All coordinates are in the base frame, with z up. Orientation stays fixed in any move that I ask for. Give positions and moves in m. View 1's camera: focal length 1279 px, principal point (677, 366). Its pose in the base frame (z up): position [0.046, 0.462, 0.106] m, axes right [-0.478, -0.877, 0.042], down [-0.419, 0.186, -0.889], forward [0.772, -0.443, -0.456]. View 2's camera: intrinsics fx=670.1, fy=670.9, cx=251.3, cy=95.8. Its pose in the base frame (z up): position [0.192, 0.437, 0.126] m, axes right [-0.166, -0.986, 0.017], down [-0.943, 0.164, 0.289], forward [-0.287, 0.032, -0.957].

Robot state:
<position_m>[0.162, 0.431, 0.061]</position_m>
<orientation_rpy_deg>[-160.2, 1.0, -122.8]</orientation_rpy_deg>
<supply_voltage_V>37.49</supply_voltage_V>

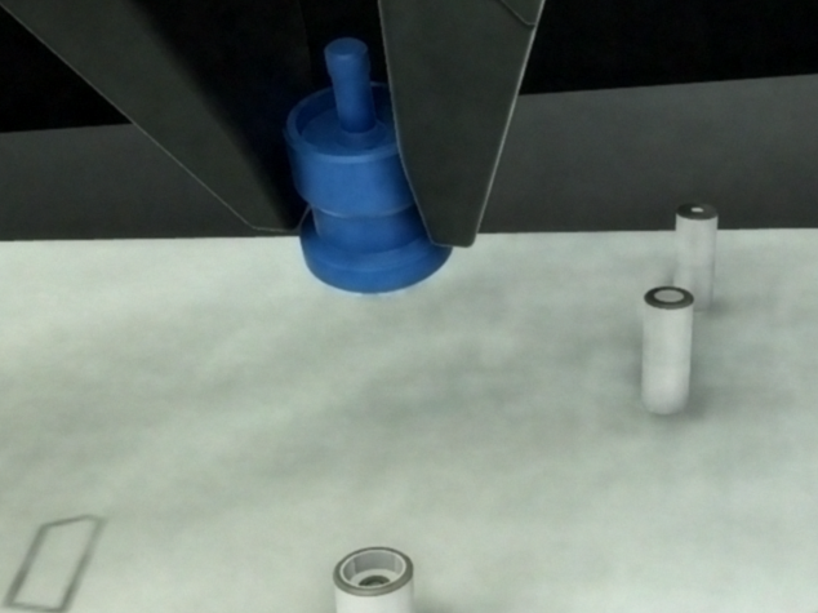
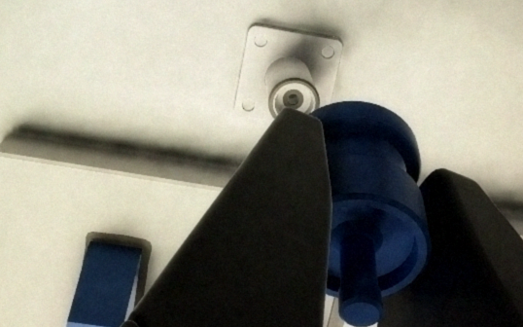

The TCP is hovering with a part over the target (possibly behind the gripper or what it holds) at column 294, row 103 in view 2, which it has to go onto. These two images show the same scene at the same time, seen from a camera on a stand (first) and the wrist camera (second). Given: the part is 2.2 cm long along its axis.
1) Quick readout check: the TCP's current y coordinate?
0.431 m
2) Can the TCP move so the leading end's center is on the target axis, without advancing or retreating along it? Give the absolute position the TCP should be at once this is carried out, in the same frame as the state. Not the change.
[0.158, 0.435, 0.061]
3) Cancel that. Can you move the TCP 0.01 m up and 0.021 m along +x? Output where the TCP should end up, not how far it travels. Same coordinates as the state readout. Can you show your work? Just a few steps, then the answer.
Now at [0.162, 0.431, 0.061]
Move by [0.021, 0.000, 0.010]
x: 0.162 + 0.021 = 0.183
y: 0.431 + 0.000 = 0.431
z: 0.061 + 0.010 = 0.071
Answer: [0.183, 0.431, 0.071]
